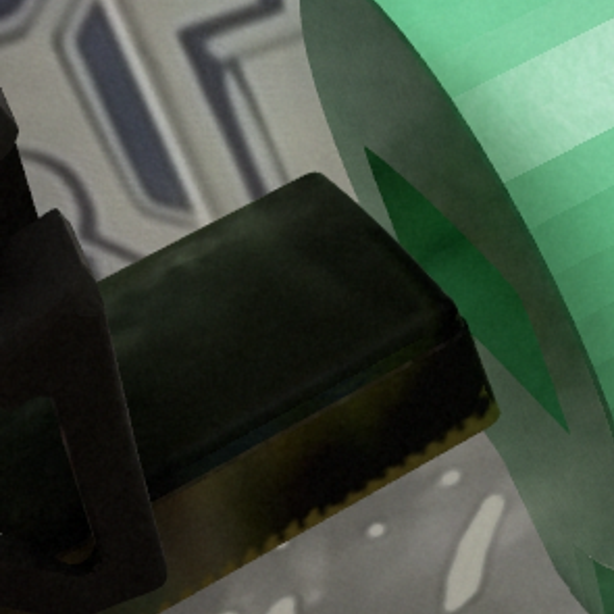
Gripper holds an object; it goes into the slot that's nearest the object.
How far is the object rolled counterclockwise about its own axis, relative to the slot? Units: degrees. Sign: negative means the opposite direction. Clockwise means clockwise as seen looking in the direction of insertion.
0

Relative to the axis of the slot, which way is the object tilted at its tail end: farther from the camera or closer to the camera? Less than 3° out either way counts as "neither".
neither

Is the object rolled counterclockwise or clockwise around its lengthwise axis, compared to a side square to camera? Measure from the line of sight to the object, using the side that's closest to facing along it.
clockwise

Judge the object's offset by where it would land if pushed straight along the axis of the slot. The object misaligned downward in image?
No

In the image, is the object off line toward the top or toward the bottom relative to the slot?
Toward the top

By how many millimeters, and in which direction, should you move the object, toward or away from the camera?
5.3 mm toward the camera

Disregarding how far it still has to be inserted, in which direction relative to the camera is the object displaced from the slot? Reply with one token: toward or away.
away

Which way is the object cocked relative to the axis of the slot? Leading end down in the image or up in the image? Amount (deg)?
1° up
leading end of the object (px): (407, 278)
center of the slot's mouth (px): (457, 275)
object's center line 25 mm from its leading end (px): (288, 343)
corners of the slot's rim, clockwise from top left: (356, 131), (518, 285), (571, 436), (408, 267)
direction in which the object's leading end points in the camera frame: [0.85, -0.47, 0.24]

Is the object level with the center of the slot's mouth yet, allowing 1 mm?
no
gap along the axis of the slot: 0.76 cm
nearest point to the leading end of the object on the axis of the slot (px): (421, 294)
